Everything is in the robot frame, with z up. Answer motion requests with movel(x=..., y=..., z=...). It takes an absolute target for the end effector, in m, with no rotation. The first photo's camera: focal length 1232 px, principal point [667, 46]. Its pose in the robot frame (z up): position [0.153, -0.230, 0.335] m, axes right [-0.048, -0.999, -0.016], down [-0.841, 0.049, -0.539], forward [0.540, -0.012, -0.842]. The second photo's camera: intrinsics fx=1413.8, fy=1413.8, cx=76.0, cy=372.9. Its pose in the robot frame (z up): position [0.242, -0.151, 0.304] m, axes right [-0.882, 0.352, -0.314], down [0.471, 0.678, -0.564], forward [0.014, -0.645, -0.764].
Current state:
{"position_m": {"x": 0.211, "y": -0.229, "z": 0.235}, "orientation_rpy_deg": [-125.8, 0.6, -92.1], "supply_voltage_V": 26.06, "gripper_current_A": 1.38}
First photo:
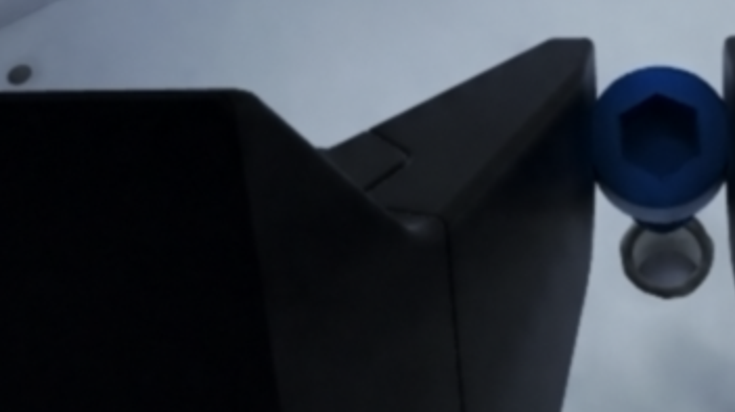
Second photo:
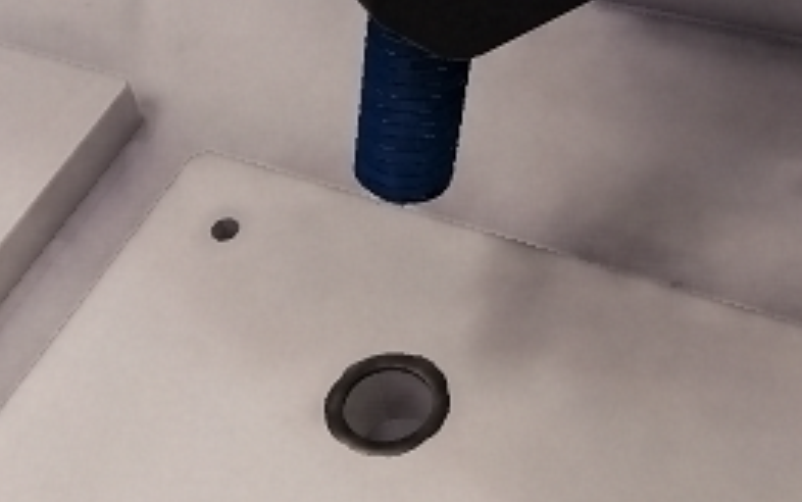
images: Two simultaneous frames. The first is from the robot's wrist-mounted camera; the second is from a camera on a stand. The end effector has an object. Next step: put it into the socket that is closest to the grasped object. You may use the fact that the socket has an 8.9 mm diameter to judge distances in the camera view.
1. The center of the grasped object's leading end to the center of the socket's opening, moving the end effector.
movel(x=0.217, y=-0.229, z=0.205)
